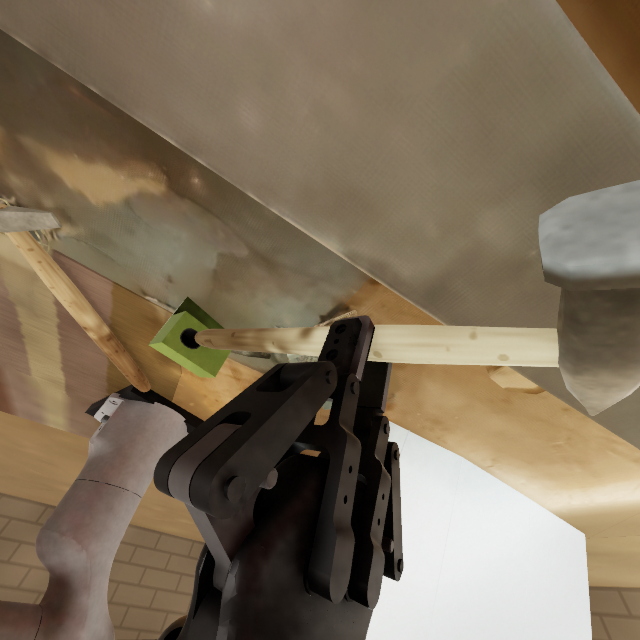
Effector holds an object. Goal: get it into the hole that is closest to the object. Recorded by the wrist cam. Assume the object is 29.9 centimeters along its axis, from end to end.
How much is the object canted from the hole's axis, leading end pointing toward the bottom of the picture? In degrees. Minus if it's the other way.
-5
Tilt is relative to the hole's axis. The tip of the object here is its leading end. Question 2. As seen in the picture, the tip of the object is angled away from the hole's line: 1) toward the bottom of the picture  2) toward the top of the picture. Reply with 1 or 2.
2
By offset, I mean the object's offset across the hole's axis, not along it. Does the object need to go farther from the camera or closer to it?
Farther from the camera, by 6.7 mm.
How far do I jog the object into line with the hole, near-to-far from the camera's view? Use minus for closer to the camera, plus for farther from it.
+6.7 mm
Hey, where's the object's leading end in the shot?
(202, 338)
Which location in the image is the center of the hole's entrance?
(191, 338)
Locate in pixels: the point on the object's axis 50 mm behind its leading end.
(229, 339)
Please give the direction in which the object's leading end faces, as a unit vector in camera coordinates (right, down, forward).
[-0.77, 0.03, 0.64]
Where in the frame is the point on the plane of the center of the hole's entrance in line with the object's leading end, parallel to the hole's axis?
(185, 341)
